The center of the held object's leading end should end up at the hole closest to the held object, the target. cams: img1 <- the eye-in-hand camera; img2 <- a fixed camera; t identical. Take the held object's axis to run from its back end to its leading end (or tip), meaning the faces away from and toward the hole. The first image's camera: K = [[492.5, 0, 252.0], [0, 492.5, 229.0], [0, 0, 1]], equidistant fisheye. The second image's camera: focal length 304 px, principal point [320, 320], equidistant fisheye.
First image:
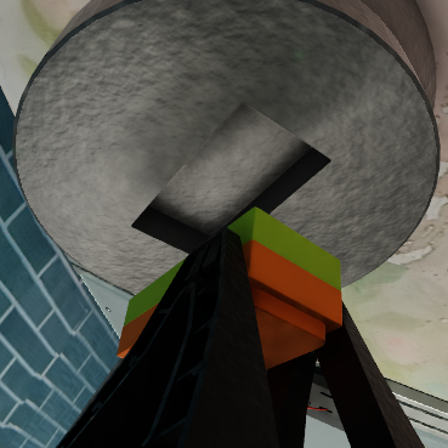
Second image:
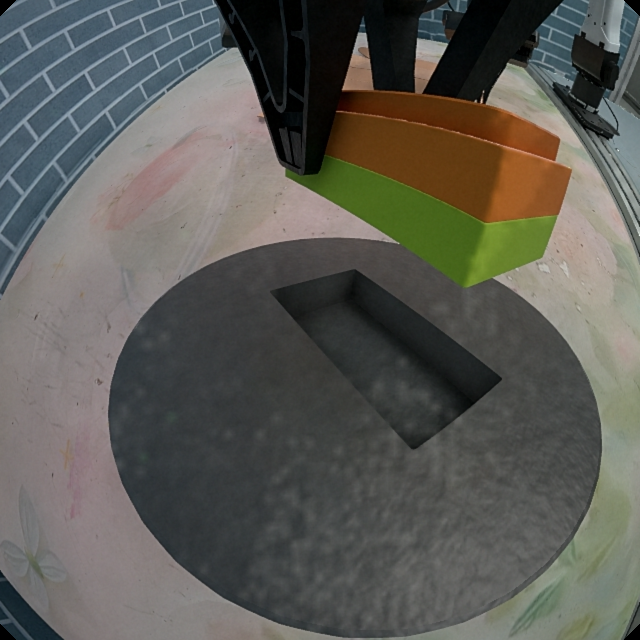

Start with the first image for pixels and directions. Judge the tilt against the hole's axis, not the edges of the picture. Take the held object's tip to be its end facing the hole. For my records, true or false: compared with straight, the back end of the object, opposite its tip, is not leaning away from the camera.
False
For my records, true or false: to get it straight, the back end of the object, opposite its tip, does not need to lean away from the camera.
True
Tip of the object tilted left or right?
Right
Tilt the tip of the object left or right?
Left
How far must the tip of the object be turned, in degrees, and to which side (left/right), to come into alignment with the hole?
4 degrees, left
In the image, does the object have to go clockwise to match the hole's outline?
No.
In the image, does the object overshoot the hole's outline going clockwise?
Yes.
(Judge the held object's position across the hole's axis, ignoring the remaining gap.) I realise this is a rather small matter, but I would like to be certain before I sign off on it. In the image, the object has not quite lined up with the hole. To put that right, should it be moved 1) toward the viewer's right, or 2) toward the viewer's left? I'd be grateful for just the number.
2
